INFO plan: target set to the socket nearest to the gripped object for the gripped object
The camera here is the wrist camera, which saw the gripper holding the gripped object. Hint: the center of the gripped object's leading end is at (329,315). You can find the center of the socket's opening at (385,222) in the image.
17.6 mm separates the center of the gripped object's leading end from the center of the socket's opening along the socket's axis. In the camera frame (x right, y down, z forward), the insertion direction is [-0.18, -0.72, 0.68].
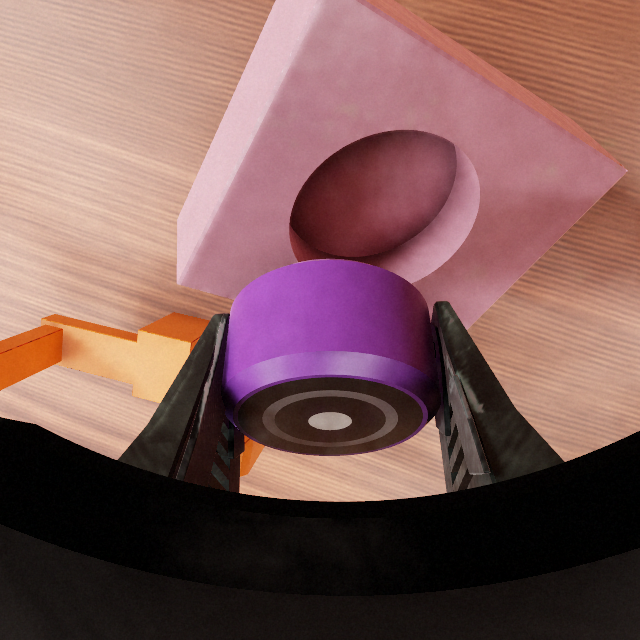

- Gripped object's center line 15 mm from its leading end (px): (329,370)
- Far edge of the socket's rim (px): (402,286)
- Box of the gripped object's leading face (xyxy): [237, 254, 421, 360]
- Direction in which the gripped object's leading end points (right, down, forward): [0.00, -0.82, 0.57]
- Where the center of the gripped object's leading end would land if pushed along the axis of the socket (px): (316,267)

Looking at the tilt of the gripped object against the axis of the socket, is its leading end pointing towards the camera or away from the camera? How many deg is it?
5 degrees towards

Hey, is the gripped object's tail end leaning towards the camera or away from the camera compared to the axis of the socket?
Away

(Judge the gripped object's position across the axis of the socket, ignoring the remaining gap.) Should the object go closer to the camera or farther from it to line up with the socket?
Closer

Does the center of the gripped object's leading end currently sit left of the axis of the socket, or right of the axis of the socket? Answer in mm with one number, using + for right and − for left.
-20.1
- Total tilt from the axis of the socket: 13 degrees
